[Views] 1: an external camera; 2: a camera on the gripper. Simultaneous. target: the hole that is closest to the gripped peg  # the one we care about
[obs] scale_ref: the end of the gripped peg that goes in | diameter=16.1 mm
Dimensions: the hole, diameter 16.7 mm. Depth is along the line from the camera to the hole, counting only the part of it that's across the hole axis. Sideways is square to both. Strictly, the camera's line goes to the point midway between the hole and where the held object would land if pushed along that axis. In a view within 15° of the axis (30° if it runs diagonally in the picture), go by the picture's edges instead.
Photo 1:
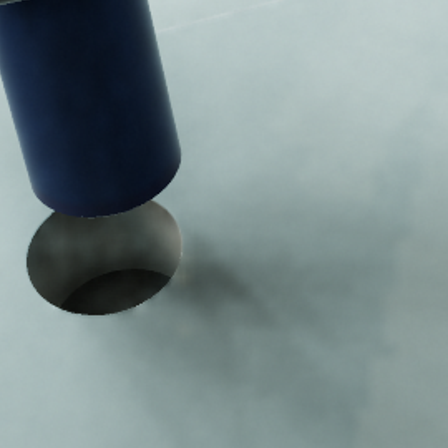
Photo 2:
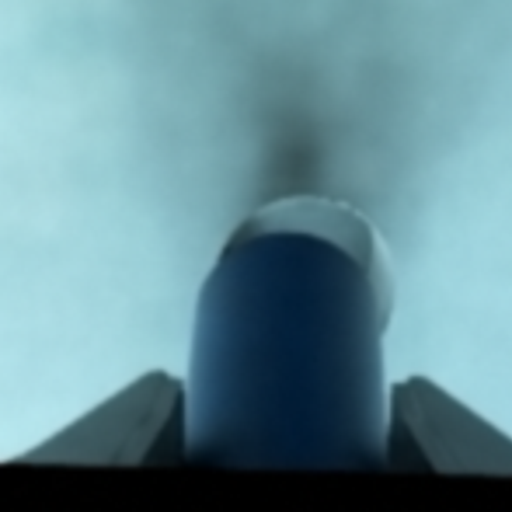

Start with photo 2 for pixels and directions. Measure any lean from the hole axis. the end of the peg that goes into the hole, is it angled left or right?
right
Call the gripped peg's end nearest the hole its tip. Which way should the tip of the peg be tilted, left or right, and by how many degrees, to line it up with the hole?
Left, 8 degrees
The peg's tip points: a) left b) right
b
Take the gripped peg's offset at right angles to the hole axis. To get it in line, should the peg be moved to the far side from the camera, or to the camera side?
To the far side from the camera, 1.7 mm.
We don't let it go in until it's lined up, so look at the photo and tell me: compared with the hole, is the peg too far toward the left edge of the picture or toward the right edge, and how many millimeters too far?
Toward the left edge, 2.3 mm
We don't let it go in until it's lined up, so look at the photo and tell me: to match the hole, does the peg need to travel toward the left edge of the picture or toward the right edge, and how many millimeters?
Toward the right edge, 2.3 mm
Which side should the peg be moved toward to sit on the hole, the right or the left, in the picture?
right
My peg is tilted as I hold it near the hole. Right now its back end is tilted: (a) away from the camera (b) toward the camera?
a
